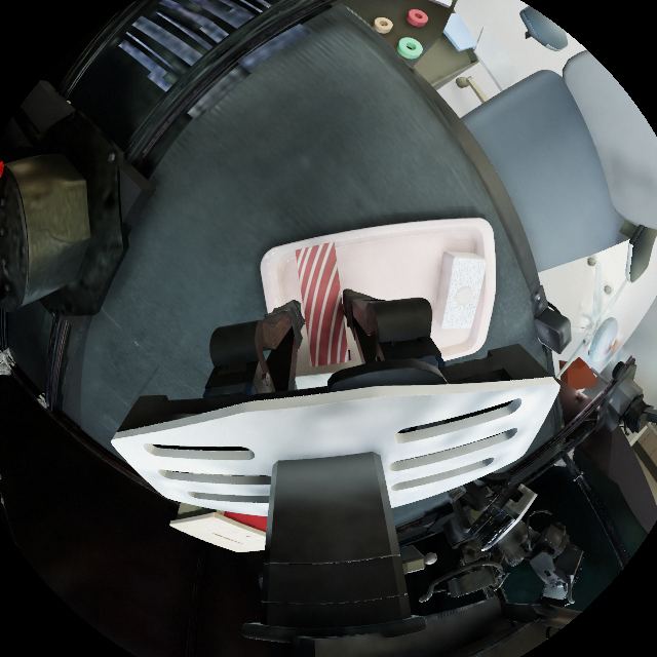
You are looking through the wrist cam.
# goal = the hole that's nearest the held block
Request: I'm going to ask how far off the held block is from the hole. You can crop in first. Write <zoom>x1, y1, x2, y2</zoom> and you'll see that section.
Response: <zoom>200, 180, 440, 420</zoom>
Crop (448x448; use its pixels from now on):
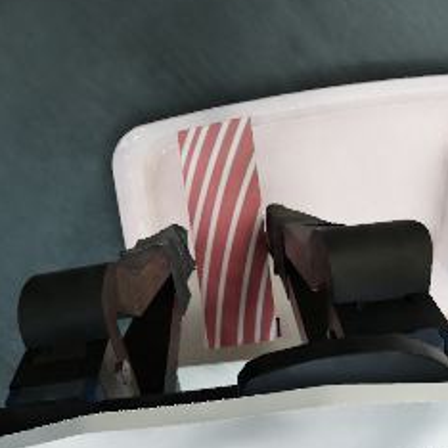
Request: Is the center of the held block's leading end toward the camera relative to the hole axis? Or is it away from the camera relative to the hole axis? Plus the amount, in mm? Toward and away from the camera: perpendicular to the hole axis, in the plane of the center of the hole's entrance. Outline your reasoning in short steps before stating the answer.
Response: Leading end at [243, 339], hole at [246, 330]
Gap along the axis ≈ 6.2 mm
Pushed straight in, it lands at [245, 353]
Its miss has a component of 22.2 px toward the camera
Scale that way ≈ 1.55 px/mm
Offset = 22.2 / 1.55 = 14.3 mm
Answer: Toward, 14.3 mm
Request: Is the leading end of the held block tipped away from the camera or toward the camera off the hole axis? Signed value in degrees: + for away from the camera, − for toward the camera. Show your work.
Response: If it were straight, the held block would be seen about 54° from end-on
It's seen about 71° from end-on
Its rear end leans 71 - 54 = 17° away from the camera, so its leading end points toward the camera
Answer: -17
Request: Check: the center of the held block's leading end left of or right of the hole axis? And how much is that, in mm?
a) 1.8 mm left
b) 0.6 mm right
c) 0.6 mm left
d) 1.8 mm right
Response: a
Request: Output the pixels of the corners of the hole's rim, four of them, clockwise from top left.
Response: [212, 325], [279, 317], [283, 336], [212, 345]
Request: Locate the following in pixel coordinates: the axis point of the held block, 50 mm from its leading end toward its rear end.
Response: [222, 200]
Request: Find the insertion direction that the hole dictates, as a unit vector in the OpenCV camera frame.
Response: [0.11, 0.87, 0.48]
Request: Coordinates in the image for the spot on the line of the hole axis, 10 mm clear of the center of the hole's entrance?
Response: [244, 309]
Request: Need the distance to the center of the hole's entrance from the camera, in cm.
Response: 19.1 cm
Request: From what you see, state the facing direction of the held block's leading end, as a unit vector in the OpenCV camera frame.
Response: [0.14, 0.97, 0.20]
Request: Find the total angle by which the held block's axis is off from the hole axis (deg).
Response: 17°
